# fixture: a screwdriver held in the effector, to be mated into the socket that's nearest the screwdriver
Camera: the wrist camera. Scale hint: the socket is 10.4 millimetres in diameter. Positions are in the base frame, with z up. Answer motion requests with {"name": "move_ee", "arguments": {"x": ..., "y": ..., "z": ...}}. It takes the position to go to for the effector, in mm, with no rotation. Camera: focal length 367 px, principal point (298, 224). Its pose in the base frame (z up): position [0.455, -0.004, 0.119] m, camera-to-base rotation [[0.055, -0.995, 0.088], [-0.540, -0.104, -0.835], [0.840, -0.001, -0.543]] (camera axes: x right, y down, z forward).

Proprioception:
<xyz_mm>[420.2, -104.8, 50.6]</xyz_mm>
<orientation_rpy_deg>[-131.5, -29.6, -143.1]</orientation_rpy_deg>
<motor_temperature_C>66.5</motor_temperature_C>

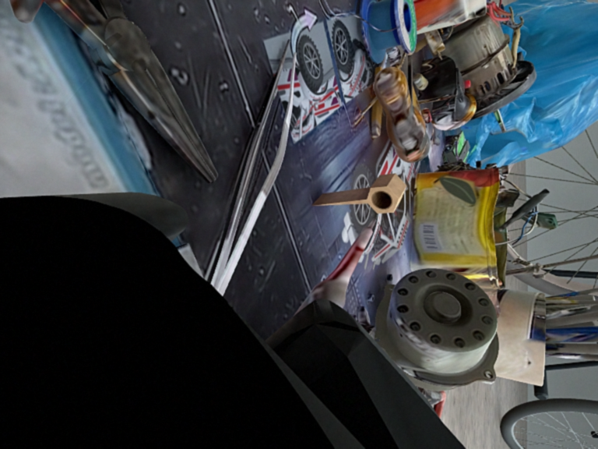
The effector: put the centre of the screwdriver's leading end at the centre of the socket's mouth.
{"name": "move_ee", "arguments": {"x": 432.6, "y": -121.7, "z": 47.7}}

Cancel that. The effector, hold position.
{"name": "move_ee", "arguments": {"x": 420.2, "y": -104.8, "z": 50.6}}
